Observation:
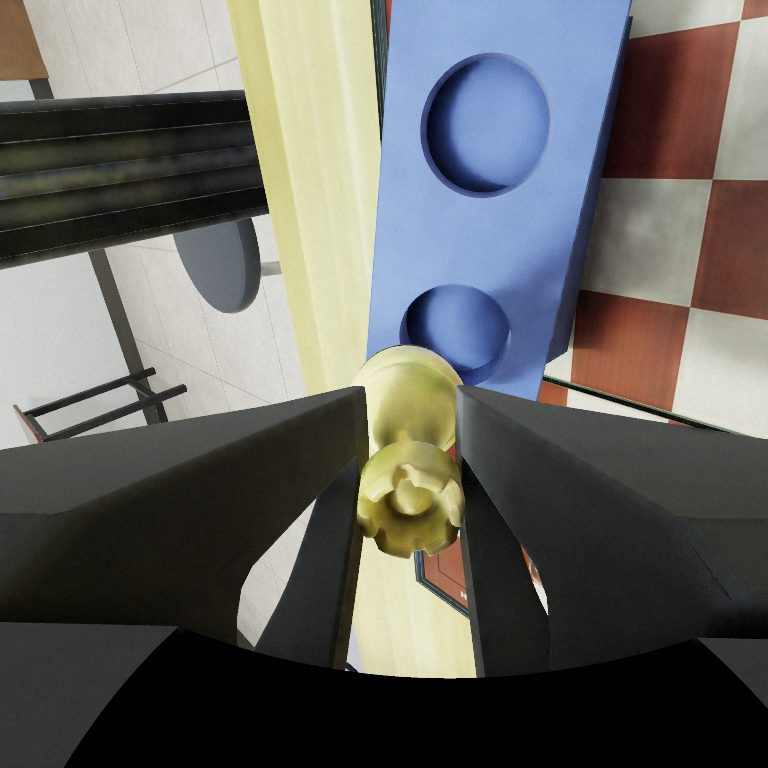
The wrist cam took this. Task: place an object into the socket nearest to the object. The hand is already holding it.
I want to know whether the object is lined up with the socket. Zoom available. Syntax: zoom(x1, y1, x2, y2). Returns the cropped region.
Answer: zoom(250, 180, 600, 530)
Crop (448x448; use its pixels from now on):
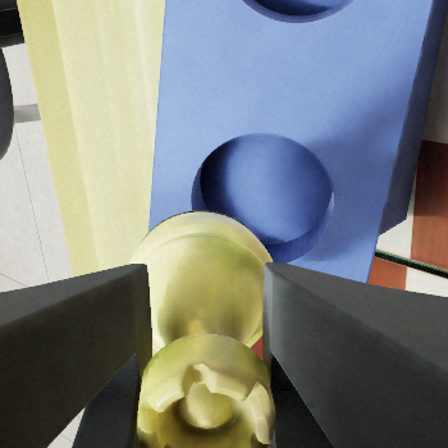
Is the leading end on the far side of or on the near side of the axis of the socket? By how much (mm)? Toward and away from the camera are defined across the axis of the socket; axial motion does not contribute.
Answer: 5.6 mm to the far side
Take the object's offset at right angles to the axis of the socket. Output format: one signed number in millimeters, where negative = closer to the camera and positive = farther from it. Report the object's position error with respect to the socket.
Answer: 5.6
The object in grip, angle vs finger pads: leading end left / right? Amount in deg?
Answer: 3° left
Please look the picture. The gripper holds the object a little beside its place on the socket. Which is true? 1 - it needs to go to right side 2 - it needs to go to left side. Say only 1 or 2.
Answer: 1
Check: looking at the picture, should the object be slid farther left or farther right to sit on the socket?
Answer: Farther right
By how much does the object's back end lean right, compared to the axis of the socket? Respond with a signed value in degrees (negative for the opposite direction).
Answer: 10
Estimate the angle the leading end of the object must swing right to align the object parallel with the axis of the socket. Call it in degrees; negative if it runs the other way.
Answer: 10
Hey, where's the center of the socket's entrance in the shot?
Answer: [261, 202]
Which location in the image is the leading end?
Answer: [200, 273]
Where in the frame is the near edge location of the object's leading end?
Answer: [217, 210]
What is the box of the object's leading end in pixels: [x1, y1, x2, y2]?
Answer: [131, 209, 268, 331]
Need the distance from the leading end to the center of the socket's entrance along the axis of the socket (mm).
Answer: 25.9
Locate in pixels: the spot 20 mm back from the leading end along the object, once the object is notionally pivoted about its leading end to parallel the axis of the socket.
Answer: [178, 332]
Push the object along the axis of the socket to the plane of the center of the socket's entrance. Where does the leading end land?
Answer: [220, 217]
